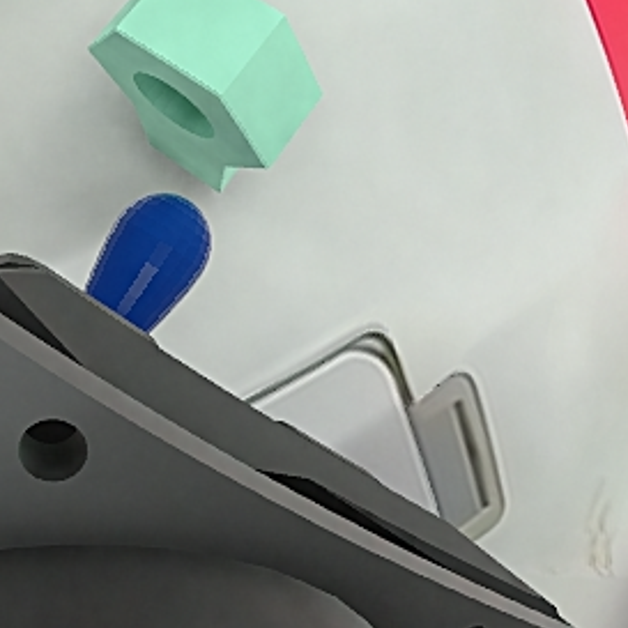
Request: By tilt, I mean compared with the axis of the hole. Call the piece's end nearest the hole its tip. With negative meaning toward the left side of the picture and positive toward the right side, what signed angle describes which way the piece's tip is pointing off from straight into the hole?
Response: -4.6°
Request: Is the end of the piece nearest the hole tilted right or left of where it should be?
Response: left
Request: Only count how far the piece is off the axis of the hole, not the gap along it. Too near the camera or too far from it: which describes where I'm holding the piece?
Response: Too near the camera.
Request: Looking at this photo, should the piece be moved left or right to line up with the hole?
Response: It should be moved left.
